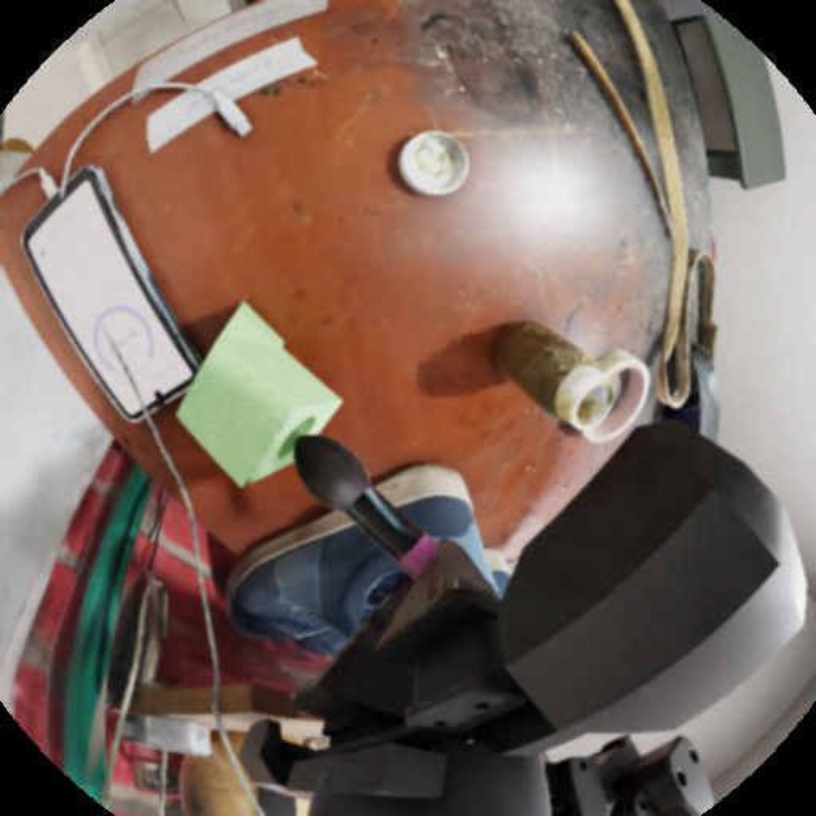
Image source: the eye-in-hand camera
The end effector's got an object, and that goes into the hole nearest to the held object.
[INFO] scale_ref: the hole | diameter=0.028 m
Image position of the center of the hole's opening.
(296, 437)
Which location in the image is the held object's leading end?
(299, 439)
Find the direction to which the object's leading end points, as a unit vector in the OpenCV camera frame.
[-0.74, -0.64, 0.21]
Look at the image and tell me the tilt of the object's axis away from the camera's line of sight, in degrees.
68
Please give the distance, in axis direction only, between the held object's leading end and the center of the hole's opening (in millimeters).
3.9
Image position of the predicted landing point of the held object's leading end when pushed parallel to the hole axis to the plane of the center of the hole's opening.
(293, 433)
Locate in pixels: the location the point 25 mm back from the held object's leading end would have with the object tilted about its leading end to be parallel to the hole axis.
(339, 475)
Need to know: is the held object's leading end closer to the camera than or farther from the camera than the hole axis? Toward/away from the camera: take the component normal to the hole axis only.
closer
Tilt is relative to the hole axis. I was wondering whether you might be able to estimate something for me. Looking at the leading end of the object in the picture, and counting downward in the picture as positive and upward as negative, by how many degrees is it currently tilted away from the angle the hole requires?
-4°
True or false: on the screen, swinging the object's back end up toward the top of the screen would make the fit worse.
False
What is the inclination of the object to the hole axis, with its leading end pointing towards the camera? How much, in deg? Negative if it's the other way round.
-9
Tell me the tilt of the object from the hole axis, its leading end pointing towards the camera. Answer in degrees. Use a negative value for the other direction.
-9
